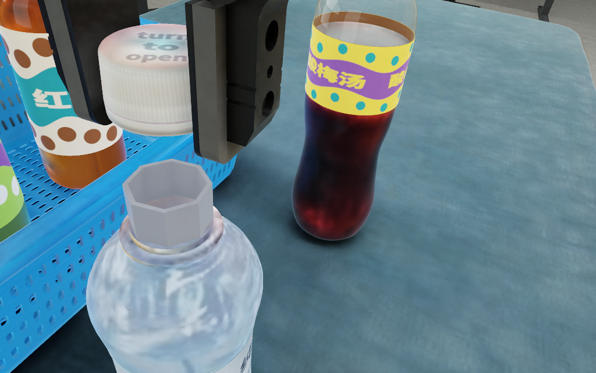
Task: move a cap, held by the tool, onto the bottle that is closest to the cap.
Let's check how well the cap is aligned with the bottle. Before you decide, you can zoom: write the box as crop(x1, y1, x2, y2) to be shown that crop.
crop(40, 10, 310, 280)
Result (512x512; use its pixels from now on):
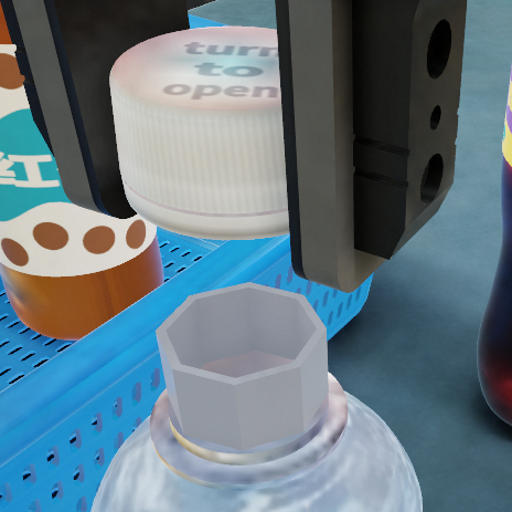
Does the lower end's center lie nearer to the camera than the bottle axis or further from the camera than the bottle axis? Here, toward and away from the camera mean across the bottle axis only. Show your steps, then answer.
Lower end at [245, 181], bottle at [242, 329]
Gap along the axis ≈ 25.2 mm
Pushed straight on, it lands at [259, 325]
Its miss has a component of 2.6 px further from the camera
Scale that way ≈ 3.91 px/mm
Offset = 2.6 / 3.91 = 0.7 mm
Final answer: further
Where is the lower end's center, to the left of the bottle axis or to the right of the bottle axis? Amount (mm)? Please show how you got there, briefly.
Lower end at [245, 181], bottle at [242, 329]
Gap along the axis ≈ 25.2 mm
Pushed straight on, it lands at [259, 325]
Its miss has a component of 17.6 px to the right
Scale that way ≈ 6.63 px/mm
Offset = 17.6 / 6.63 = 2.7 mm
Final answer: 2.7 mm right
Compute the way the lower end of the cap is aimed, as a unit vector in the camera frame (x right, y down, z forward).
[-0.08, 0.78, 0.62]
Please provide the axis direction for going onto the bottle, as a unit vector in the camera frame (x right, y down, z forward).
[-0.10, 0.78, 0.62]
